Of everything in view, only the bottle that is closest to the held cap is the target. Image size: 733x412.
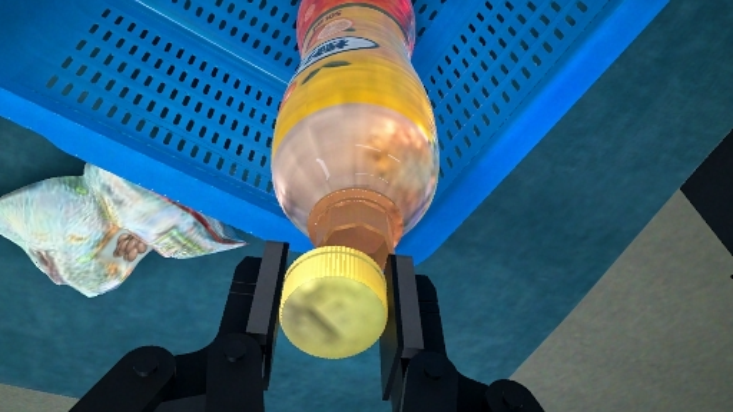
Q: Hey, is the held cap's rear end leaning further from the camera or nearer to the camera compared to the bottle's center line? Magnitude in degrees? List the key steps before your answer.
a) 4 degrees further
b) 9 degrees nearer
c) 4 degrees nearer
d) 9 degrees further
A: Leading end at (334, 289)
10 mm back along its center line: (334, 310)
If it were straight, that would be at (334, 314)
The difference has a component of 3.8 px nearer to the camera
At about 2.49 px/mm, that's 3.8 / 2.49 = 1.5 mm
Its rear end leans asin(1.5 / 10) = 9° that way, so its leading end points further from the camera
Final answer: b
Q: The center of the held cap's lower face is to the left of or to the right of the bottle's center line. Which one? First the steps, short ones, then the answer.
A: Leading end at (334, 289), bottle at (355, 252)
Gap along the axis ≈ 15.8 mm
Pushed straight on, it lands at (335, 253)
Its miss has a component of 19.6 px to the left
Scale that way ≈ 3.18 px/mm
Offset = 19.6 / 3.18 = 6.2 mm
Final answer: Left
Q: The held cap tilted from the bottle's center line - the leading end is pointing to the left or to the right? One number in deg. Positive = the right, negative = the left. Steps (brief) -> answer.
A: Leading end at (334, 289)
10 mm back along its center line: (334, 310)
If it were straight, that would be at (334, 314)
The difference has a component of 0.3 px to the right
At about 3.6 px/mm, that's 0.3 / 3.6 = 0.1 mm
Its rear end leans asin(0.1 / 10) = 1° that way, so its leading end points to the left
Final answer: -1
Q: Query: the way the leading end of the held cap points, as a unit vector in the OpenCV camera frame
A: [-0.04, -0.47, 0.88]
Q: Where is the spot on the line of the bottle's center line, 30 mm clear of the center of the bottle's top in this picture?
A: (356, 325)
